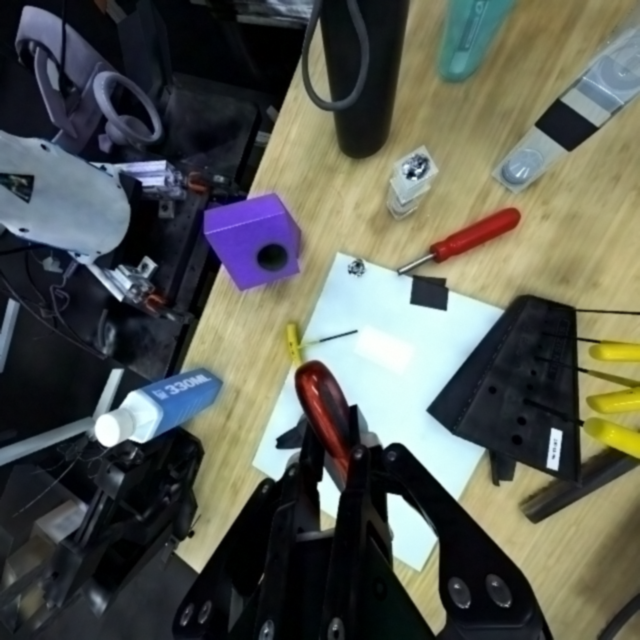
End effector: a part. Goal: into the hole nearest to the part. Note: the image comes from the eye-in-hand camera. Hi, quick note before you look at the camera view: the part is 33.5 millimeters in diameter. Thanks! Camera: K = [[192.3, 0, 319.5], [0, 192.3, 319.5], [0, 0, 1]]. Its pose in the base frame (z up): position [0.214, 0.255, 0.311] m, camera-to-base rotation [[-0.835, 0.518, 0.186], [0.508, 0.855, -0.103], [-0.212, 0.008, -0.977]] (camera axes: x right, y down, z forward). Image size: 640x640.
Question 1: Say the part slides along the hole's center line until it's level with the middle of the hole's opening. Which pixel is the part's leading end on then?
(270, 258)
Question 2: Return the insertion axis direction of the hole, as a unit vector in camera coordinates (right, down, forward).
[-0.34, -0.75, 0.57]
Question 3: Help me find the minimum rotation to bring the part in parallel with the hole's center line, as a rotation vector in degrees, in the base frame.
[39, -4, 7]
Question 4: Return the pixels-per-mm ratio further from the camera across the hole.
0.7
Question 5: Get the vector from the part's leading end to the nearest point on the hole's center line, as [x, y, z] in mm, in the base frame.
[-2.5, 0.6, -1.0]
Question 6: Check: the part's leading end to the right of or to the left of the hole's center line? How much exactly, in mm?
2.8 mm left
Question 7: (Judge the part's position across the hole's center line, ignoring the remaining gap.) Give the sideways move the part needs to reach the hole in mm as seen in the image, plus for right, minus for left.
+2.8 mm
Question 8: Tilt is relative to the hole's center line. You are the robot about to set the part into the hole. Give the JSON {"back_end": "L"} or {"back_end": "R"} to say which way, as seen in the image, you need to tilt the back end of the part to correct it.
{"back_end": "L"}
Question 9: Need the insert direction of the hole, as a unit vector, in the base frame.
[0.00, -0.87, -0.50]
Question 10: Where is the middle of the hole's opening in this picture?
(273, 258)
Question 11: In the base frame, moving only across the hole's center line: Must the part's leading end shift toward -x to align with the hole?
yes
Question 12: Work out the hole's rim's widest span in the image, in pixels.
30
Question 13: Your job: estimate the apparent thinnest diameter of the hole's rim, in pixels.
27
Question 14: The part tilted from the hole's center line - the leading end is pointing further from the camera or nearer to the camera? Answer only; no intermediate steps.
nearer
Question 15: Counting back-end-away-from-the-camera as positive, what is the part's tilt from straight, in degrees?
39 degrees
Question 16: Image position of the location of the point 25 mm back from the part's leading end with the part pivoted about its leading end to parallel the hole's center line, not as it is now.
(316, 395)
